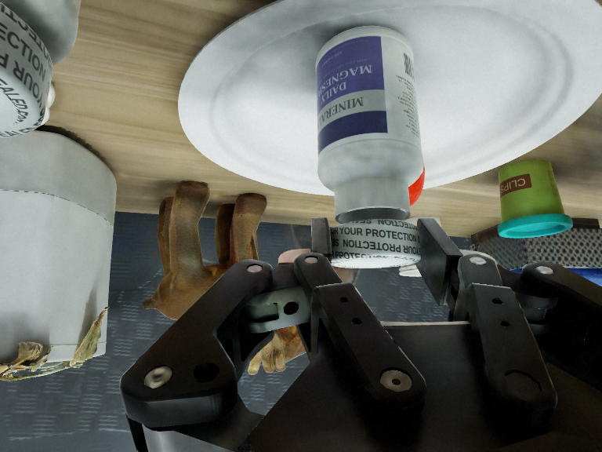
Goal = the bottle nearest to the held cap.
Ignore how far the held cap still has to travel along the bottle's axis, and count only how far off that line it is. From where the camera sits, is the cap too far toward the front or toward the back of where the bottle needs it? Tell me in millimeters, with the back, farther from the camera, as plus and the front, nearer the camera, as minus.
+5.6 mm
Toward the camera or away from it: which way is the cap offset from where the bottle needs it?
Away
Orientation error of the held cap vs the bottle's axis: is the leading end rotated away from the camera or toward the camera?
Toward
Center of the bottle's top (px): [372, 217]
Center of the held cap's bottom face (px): [371, 228]
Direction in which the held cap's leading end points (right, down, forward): [-0.01, -0.97, 0.23]
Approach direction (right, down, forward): [-0.01, -0.97, 0.25]
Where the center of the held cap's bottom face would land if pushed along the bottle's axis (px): [371, 221]
